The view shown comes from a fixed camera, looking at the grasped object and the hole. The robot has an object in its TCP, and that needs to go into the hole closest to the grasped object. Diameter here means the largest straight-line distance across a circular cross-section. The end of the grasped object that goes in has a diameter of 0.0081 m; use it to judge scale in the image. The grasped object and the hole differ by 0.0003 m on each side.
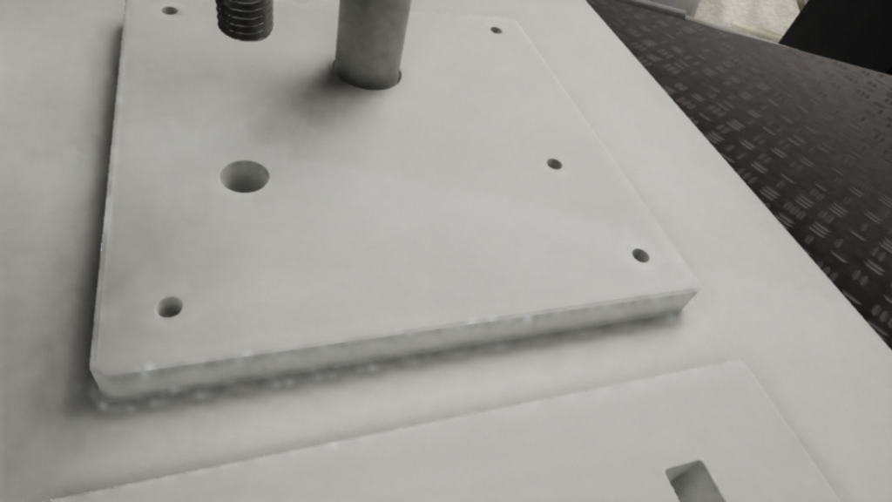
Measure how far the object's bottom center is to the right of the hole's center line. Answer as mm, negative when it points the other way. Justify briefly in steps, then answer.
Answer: Bottom at [246, 27], hole at [244, 175]
Gap along the axis ≈ 29.8 mm
Pushed straight in, it lands at [253, 169]
Its miss has a component of 9.3 px right
Scale that way ≈ 5.43 px/mm
Offset = 9.3 / 5.43 = 1.7 mm
Answer: 1.7

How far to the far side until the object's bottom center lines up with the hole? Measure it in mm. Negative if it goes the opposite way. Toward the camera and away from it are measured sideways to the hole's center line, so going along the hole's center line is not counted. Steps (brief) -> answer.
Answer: Bottom at [246, 27], hole at [244, 175]
Gap along the axis ≈ 29.8 mm
Pushed straight in, it lands at [253, 169]
Its miss has a component of 6.0 px to the far side
Scale that way ≈ 3.49 px/mm
Offset = 6.0 / 3.49 = 1.7 mm
Answer: -1.7

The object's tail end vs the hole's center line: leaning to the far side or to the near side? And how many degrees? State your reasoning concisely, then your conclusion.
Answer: If it were straight, the object would be seen about 61° from end-on
It's seen about 54° from end-on
Its tail end leans 61 - 54 = 7° to the near side, so its bottom points to the far side
Answer: 7 deg to the near side
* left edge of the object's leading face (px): [217, 25]
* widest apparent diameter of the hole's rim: 49 px
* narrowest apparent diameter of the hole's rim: 31 px
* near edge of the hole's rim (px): [245, 192]
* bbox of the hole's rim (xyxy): [219, 160, 268, 192]
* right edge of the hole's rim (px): [268, 175]
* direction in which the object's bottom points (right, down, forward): [-0.24, 0.54, 0.80]
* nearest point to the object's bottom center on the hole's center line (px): [234, 32]
